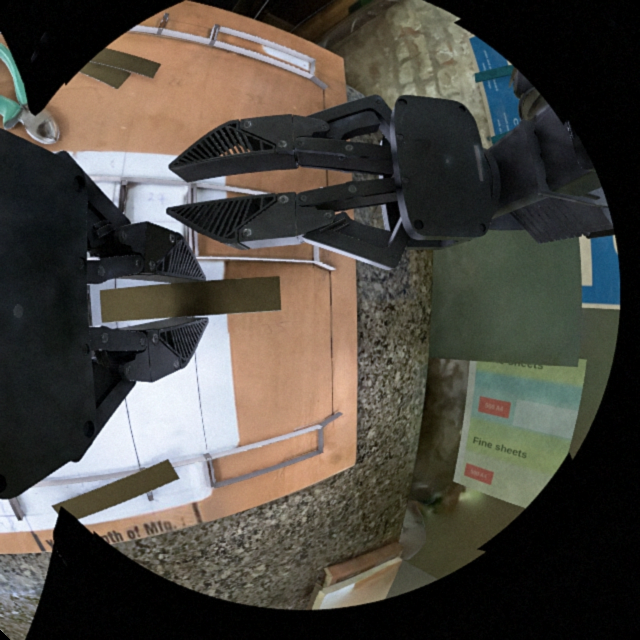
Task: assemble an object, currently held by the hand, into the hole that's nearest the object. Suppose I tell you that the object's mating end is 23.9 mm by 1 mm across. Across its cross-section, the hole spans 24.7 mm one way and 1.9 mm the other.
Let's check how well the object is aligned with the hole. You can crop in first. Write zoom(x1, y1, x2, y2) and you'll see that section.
zoom(50, 200, 220, 370)
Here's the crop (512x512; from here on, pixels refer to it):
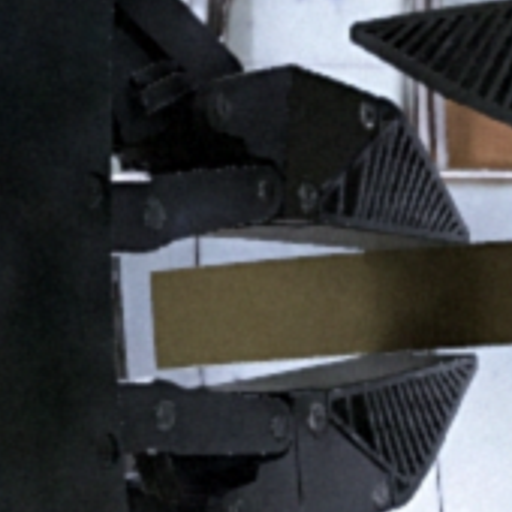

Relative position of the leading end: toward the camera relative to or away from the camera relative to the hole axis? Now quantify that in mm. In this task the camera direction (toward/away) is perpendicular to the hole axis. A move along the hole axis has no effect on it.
6 mm away

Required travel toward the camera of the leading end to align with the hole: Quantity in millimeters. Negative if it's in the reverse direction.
6

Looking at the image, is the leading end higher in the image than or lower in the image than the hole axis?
Higher

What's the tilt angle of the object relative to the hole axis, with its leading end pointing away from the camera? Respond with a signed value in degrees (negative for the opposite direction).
1
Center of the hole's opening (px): (118, 333)
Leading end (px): (152, 321)
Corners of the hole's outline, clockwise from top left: (113, 280), (117, 280), (125, 385), (121, 386)
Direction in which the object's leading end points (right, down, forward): [-0.98, 0.07, -0.21]
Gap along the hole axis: 7 mm
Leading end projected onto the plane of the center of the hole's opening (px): (129, 323)
